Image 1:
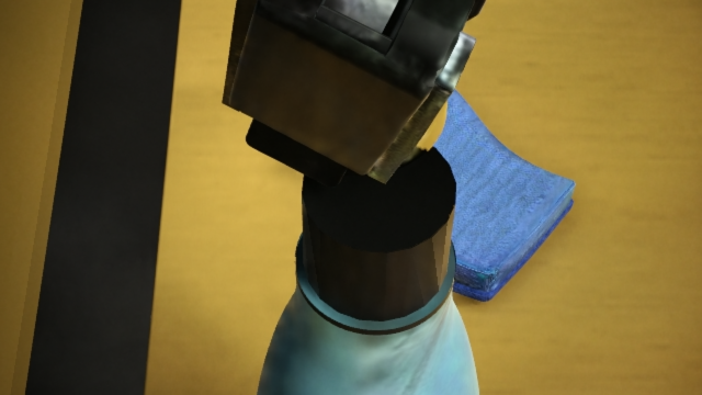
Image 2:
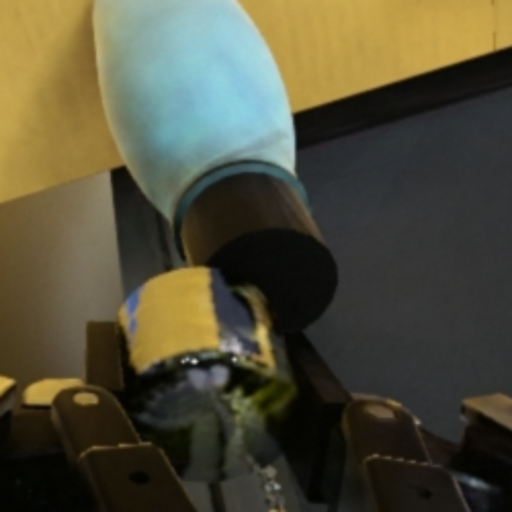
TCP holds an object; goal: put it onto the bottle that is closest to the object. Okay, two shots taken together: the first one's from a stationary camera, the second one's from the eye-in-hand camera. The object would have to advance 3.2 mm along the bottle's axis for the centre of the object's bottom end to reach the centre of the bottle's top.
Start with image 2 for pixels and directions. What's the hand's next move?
Tilt the object's rear end 4° right, pivoting on its leading end. Shift the object 19.0 mm right and 4.0 mm to the near side. Then slide it straight on.
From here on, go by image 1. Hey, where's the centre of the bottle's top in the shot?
[379, 187]
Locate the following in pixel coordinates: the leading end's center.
[358, 109]
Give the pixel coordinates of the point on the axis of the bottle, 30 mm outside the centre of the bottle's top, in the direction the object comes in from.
[383, 100]
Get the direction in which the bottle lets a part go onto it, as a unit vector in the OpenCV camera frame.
[-0.01, 0.57, 0.82]
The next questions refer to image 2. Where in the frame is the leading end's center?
[195, 331]
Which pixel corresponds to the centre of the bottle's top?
[266, 288]
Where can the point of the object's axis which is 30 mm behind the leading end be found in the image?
[207, 427]
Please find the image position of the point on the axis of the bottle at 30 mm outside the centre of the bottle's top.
[301, 376]
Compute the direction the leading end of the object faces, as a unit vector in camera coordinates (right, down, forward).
[0.05, -0.56, 0.83]
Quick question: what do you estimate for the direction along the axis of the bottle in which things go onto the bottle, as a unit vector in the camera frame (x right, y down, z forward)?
[-0.01, -0.54, 0.84]
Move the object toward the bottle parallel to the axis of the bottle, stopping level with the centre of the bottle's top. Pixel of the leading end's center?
[193, 323]
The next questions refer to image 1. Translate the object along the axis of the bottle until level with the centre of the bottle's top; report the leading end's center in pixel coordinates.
[358, 118]
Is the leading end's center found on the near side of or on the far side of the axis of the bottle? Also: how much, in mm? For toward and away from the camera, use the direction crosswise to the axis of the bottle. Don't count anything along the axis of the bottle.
far side, 18.7 mm
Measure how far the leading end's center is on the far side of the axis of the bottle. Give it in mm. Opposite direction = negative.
18.7
